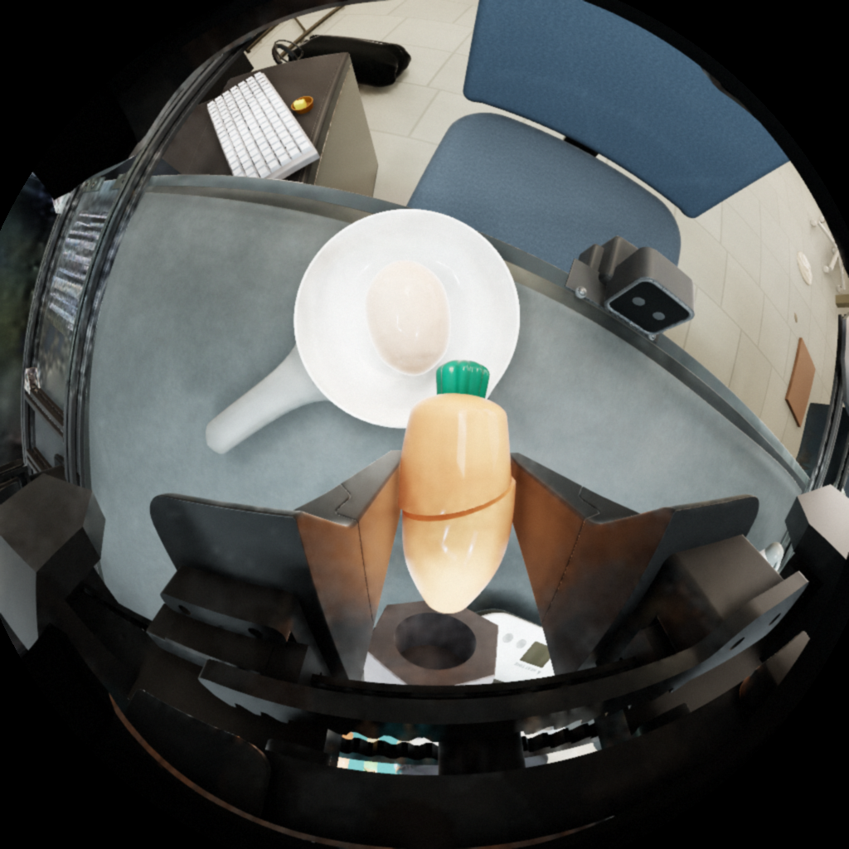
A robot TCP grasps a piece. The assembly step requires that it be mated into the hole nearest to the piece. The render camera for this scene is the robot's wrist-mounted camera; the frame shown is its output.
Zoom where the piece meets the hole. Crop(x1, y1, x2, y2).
crop(170, 329, 690, 849)
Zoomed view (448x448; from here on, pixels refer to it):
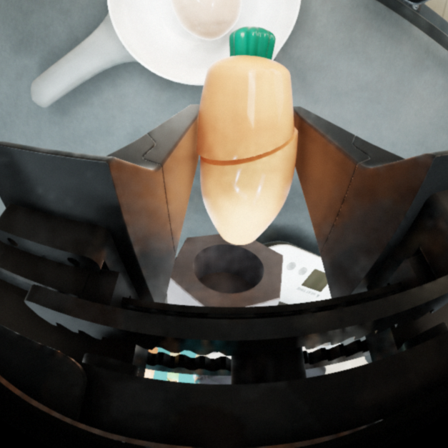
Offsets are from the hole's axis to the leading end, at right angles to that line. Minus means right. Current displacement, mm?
-2.3 mm
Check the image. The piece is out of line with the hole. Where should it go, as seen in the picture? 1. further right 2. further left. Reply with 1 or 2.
2
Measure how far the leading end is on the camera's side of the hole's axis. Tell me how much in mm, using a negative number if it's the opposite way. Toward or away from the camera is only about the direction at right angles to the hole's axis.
17.2
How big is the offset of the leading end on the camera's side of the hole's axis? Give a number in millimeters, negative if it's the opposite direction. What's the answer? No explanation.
17.2
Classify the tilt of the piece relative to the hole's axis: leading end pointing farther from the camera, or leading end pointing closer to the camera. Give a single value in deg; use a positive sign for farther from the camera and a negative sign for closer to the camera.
-12
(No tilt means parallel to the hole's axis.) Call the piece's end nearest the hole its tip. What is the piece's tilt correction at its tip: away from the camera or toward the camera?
The tip needs 12° away from the camera.
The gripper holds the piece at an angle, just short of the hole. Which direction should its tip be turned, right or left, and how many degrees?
Left, 2 degrees
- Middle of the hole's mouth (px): (228, 266)
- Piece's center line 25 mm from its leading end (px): (243, 186)
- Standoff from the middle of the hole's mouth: 34.4 mm
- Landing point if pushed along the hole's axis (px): (229, 291)
